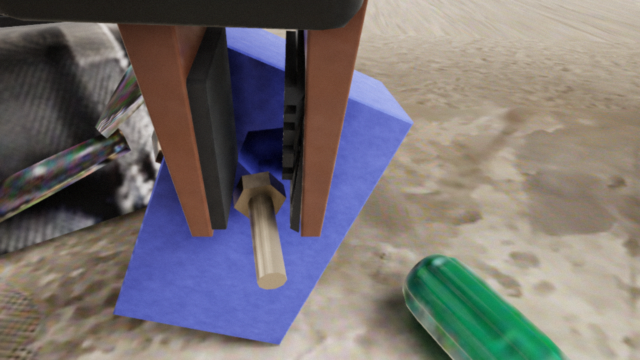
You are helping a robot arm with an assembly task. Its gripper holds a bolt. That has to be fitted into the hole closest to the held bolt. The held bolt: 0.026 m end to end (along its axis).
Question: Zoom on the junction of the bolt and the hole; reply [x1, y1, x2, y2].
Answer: [150, 80, 370, 300]
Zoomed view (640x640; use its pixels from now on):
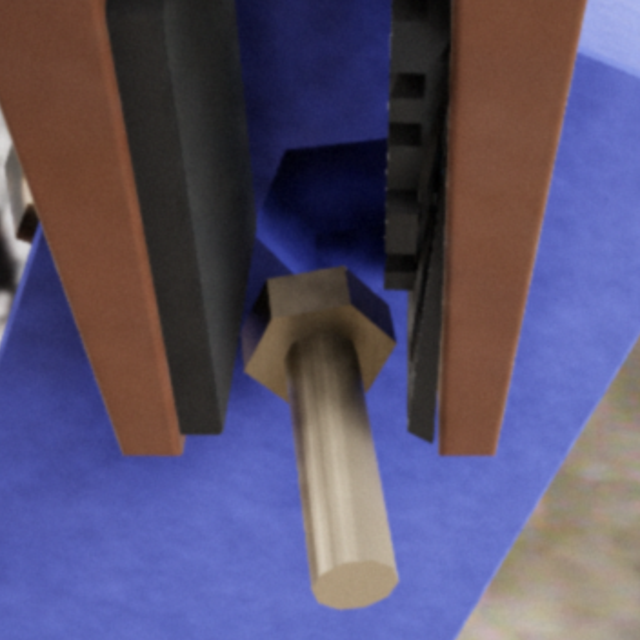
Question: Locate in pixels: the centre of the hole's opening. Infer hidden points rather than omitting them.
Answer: (351, 220)
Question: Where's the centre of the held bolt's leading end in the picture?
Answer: (315, 318)
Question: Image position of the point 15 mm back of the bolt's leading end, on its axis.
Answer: (336, 459)
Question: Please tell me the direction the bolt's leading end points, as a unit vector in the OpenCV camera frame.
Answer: [-0.21, -0.69, 0.70]
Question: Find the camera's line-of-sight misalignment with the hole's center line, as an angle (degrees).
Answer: 28
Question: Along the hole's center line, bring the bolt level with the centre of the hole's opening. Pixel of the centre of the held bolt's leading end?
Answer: (313, 228)
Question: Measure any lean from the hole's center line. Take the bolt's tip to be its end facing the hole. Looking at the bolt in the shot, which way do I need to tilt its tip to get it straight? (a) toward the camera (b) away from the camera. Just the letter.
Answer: b
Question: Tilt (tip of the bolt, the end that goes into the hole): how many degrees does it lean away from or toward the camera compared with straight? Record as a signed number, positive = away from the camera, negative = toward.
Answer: -13°
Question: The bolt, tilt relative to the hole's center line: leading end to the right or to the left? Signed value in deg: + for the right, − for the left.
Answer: -5
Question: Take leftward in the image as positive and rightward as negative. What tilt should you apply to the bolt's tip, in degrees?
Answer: -5°
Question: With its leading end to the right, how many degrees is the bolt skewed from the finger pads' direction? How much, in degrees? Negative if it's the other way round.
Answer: -10
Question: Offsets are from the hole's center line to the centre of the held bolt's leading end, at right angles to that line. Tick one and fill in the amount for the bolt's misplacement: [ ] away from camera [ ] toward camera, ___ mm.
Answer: Away from camera, 0.7 mm
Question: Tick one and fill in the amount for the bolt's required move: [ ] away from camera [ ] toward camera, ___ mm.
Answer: Toward camera, 0.7 mm
